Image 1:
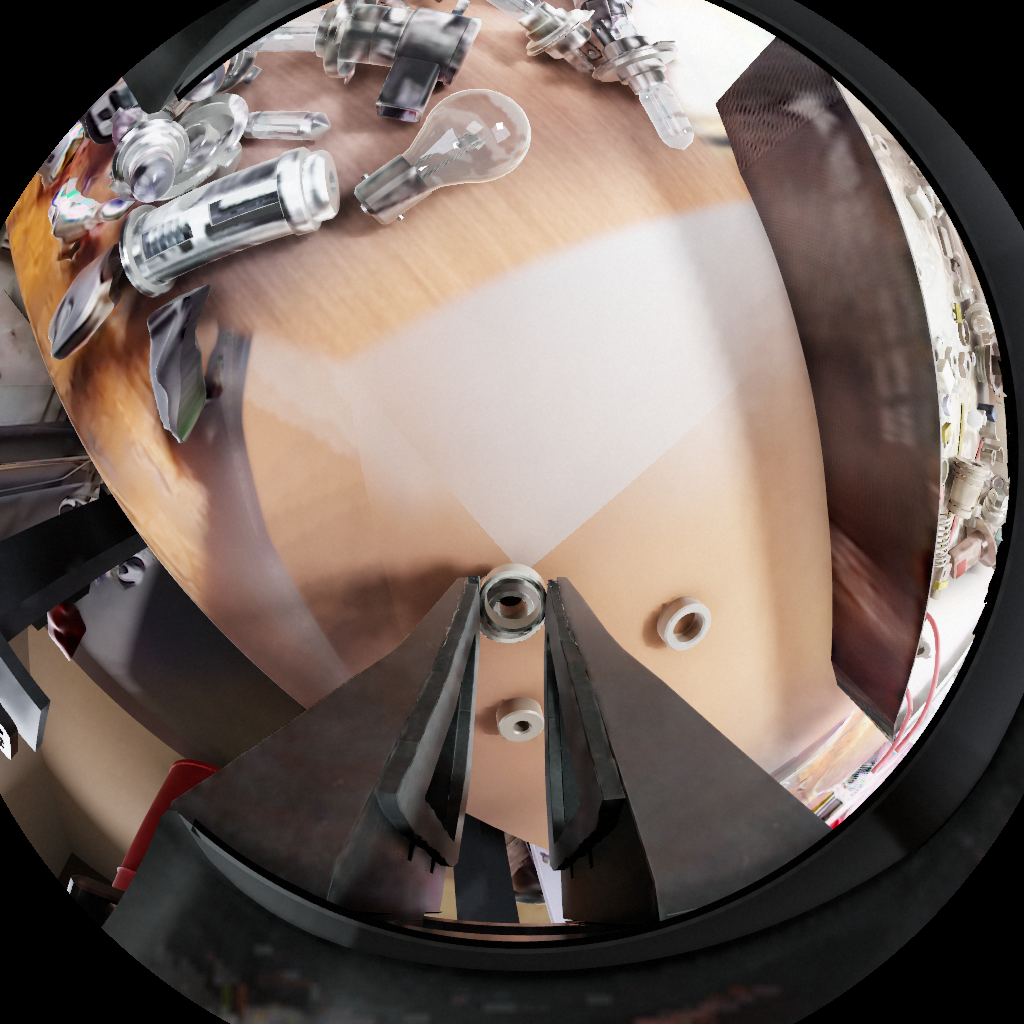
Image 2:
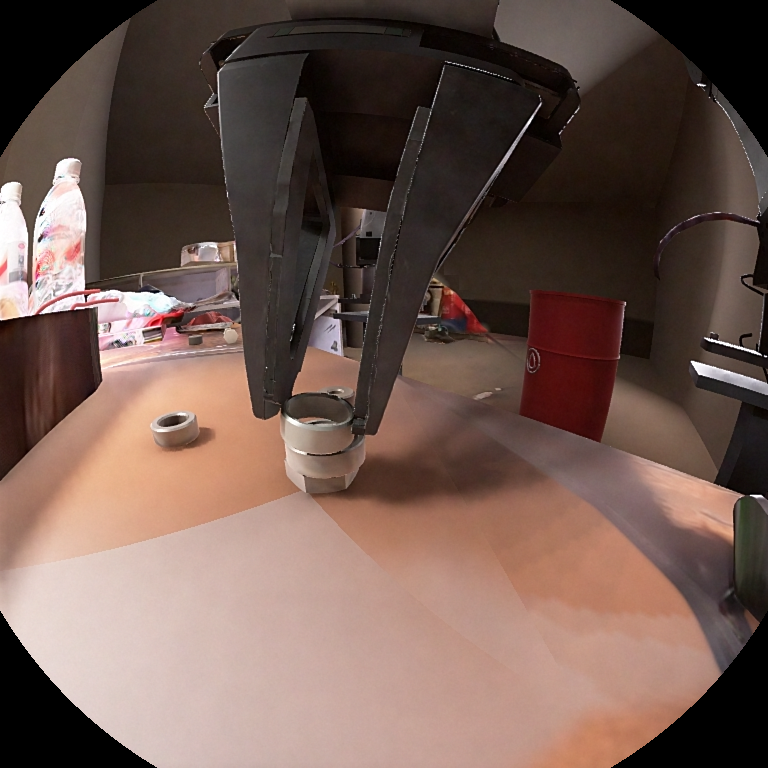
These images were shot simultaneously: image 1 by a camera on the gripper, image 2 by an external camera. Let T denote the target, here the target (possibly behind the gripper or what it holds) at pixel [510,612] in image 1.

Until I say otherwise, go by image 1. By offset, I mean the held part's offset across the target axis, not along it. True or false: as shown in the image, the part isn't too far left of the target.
True

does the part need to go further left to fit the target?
yes

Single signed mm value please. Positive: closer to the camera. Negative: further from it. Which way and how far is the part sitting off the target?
7.4

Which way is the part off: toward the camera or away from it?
Toward the camera, 7.4 mm.

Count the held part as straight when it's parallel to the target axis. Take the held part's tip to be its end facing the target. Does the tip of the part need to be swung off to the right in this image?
No.

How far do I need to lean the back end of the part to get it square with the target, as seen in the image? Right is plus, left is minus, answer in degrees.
8°

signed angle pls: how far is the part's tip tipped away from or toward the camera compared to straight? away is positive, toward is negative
+8°
